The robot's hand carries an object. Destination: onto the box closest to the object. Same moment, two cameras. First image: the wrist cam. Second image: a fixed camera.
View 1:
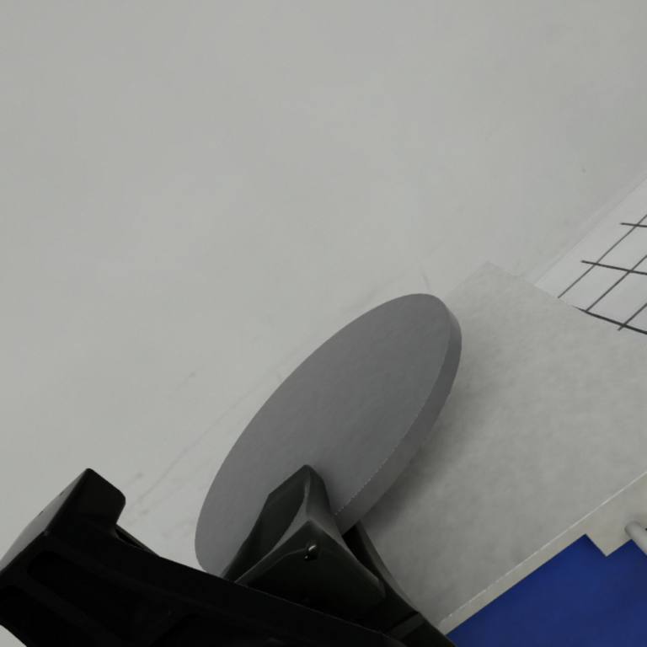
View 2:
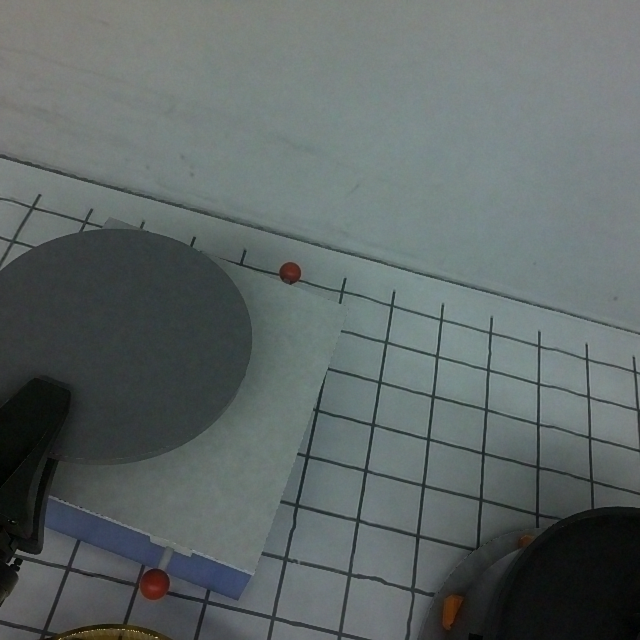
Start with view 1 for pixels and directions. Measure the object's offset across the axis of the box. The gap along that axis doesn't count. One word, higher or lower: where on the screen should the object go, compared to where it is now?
higher

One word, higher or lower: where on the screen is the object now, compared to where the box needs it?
lower

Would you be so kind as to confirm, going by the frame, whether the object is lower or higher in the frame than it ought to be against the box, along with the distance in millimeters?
Lower, 31.2 mm

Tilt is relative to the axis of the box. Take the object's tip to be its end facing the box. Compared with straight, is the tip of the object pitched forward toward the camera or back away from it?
The tip is pitched forward toward the camera.
